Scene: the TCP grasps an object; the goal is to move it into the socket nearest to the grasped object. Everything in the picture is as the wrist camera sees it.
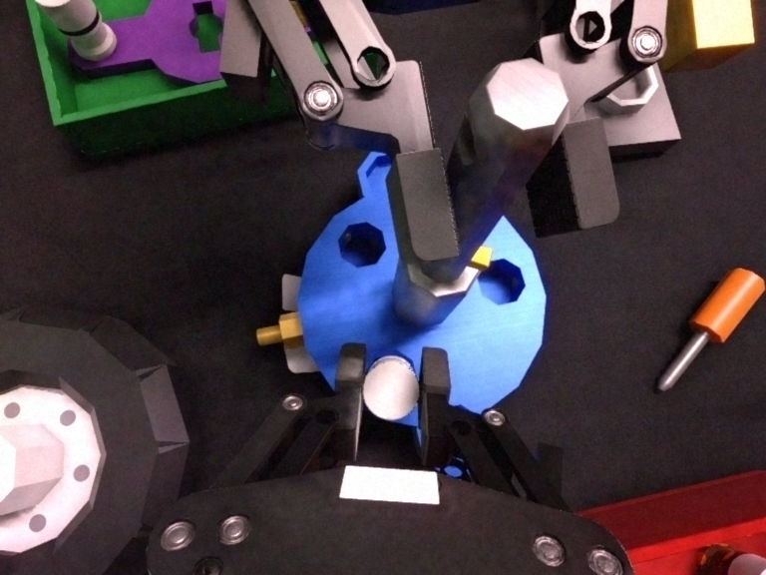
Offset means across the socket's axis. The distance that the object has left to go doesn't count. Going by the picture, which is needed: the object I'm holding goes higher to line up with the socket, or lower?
higher
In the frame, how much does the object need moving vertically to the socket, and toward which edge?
1.8 mm, toward the top edge
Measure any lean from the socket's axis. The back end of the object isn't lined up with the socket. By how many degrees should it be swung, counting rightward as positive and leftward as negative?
+3°
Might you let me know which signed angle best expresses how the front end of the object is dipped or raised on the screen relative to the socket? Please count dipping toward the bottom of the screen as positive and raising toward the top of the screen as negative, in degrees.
-10°
